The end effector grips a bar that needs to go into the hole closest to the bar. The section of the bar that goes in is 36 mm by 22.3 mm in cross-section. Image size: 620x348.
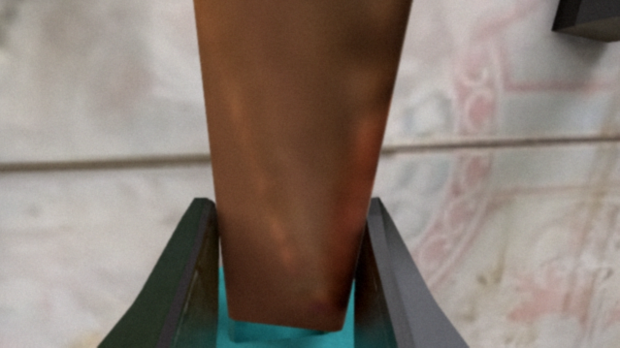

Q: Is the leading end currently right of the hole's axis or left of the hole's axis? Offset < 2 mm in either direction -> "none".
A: right
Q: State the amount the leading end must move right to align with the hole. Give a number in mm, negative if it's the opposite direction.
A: -2.9
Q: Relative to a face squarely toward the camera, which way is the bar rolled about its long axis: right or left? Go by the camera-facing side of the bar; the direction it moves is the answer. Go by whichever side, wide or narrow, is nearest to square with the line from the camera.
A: left
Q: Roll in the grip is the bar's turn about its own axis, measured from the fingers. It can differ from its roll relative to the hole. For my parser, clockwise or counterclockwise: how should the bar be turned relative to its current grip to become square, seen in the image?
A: counterclockwise
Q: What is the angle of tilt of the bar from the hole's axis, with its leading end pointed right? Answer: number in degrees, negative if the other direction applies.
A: -1
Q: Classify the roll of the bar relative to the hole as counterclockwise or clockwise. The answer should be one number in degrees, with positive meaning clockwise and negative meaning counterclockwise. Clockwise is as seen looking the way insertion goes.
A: 12
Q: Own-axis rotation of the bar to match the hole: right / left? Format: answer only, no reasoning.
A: right
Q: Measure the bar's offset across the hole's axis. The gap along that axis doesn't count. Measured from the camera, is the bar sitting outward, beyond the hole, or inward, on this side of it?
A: Inward
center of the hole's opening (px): (280, 308)
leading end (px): (289, 294)
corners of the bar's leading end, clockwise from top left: (243, 262), (344, 273), (344, 333), (224, 319)
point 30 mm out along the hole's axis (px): (280, 251)
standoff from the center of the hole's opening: 17.0 mm
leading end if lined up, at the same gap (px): (280, 278)
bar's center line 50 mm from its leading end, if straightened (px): (293, 164)
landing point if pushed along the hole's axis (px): (288, 325)
